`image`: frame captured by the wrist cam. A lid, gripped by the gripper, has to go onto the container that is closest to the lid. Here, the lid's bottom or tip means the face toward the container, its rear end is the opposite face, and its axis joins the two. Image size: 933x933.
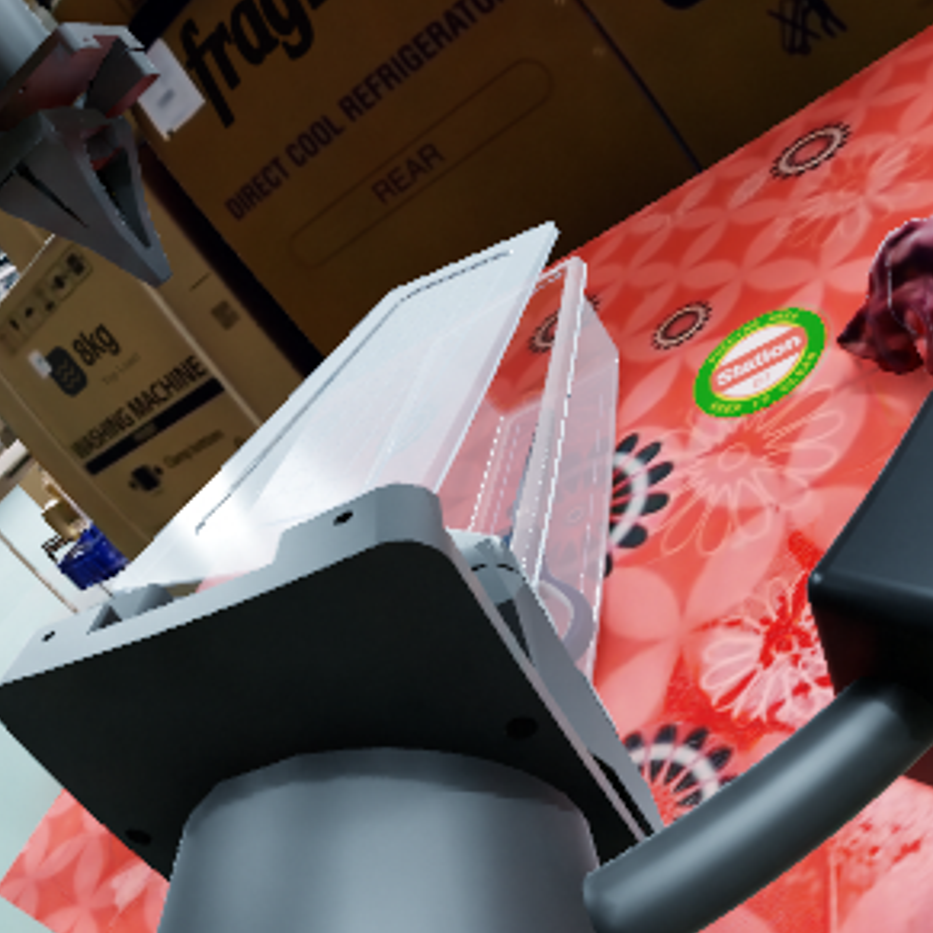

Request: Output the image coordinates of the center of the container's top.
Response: [453, 438]
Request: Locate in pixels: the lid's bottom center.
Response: [396, 373]
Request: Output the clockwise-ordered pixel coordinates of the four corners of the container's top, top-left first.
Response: [432, 340], [579, 251], [501, 665], [246, 713]
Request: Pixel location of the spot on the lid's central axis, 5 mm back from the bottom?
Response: [391, 363]
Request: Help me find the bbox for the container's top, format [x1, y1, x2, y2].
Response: [246, 251, 579, 713]
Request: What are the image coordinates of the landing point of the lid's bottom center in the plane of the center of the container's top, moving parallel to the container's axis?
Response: [452, 438]
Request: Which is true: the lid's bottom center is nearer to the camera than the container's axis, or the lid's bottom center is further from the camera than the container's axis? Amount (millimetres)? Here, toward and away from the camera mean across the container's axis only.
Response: Can't tell exactly from this view: somewhere between 5.0 mm nearer and 11.0 mm further. I'd look again from closer, or from another side.
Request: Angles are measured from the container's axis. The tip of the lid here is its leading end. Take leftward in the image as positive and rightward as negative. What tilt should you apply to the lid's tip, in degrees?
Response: -11°
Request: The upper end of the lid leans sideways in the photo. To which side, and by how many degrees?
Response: Right, 11°
